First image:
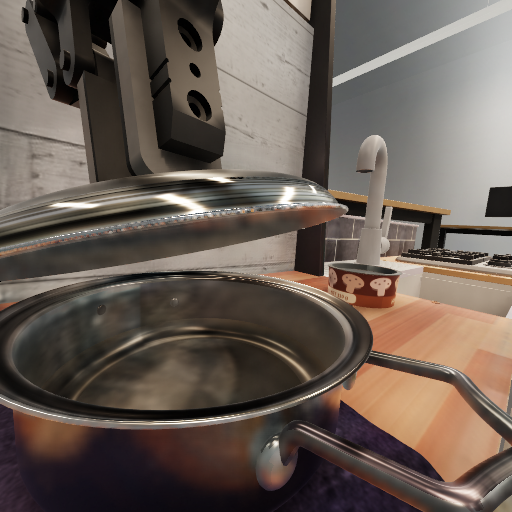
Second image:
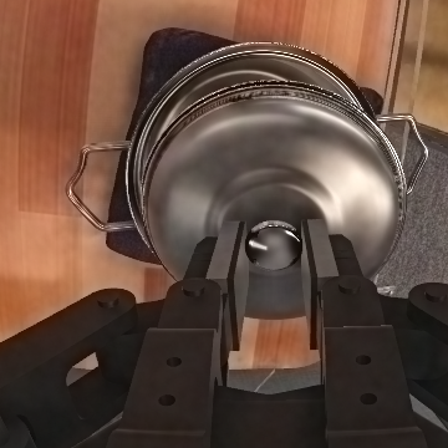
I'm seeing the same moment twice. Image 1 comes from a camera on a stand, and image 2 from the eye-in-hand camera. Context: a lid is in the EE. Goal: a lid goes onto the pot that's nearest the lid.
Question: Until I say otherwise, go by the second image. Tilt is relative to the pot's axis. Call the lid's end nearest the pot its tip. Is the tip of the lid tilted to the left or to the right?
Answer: The tip is tilted to the right.
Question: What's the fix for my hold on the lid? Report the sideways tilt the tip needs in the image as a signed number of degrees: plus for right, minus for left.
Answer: -15°
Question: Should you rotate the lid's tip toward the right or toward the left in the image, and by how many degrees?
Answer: Toward the left, 15°
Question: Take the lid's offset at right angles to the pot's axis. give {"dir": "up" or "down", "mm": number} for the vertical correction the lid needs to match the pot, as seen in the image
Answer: {"dir": "up", "mm": 7.1}
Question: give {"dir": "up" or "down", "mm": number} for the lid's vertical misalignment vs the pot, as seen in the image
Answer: {"dir": "down", "mm": 7.1}
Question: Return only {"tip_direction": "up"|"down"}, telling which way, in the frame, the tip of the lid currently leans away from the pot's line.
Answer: {"tip_direction": "up"}
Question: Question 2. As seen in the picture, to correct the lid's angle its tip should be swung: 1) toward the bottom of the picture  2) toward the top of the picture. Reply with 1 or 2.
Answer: 1
